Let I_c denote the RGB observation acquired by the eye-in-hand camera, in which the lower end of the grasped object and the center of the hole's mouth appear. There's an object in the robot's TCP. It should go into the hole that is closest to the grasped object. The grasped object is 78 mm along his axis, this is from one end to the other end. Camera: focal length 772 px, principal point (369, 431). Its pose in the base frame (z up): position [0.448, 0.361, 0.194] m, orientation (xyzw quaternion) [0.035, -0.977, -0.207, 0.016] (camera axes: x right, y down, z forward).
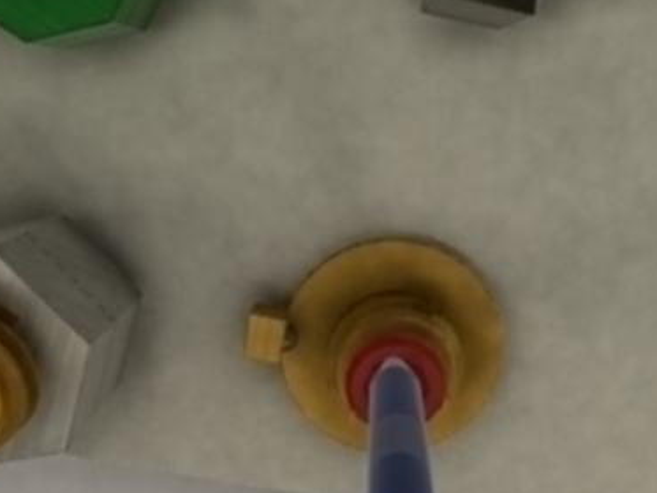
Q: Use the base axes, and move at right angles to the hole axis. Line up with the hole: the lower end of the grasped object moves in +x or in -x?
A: -x
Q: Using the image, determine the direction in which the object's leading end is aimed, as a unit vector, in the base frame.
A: [-0.03, 0.00, -1.00]
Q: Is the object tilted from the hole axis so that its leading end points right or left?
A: right
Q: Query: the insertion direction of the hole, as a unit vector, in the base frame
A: [0.00, 0.00, -1.00]
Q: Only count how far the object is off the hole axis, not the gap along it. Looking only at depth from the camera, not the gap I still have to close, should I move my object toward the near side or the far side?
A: Toward the far side.
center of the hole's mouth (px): (396, 388)
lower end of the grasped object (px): (393, 366)
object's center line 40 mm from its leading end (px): (399, 476)
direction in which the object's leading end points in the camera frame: [0.01, -0.41, 0.91]
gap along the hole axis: 4 mm
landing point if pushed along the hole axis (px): (393, 359)
